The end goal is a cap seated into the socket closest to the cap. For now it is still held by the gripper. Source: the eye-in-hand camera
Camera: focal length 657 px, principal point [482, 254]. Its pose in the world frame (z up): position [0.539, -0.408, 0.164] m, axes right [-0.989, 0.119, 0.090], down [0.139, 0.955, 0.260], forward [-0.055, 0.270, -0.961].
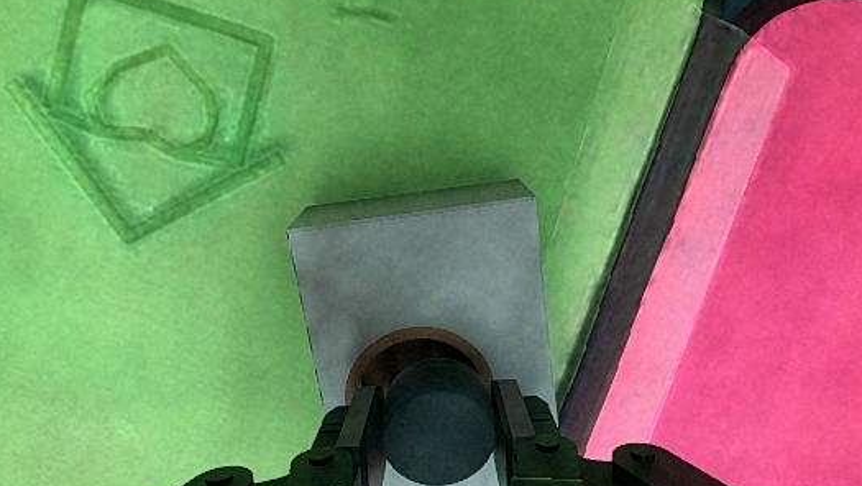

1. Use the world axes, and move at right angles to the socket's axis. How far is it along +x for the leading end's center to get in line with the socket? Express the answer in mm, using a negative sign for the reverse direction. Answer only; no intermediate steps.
+4.6
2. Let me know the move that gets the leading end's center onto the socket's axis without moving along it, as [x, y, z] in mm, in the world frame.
[4.6, -1.0, 0.0]
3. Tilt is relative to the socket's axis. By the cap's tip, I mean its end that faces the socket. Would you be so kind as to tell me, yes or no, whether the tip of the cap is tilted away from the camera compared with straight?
No
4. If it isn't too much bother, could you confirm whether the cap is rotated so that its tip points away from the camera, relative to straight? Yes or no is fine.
No
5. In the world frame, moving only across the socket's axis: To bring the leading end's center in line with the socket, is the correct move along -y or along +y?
-y
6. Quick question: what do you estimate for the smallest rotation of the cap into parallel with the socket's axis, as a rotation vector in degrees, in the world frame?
[5, -1, 0]
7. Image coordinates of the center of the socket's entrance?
[420, 396]
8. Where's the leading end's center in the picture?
[437, 403]
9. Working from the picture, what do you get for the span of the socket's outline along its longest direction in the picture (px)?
126 px
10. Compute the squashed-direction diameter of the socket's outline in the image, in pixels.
112 px
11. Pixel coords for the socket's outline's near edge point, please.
[419, 338]
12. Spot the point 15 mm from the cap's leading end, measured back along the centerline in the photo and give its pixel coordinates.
[439, 435]
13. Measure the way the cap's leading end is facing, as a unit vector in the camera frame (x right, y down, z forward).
[-0.09, -0.34, 0.94]
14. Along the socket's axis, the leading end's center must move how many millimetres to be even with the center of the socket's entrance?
3.5 mm
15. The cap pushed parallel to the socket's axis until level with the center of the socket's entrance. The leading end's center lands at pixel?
[437, 397]
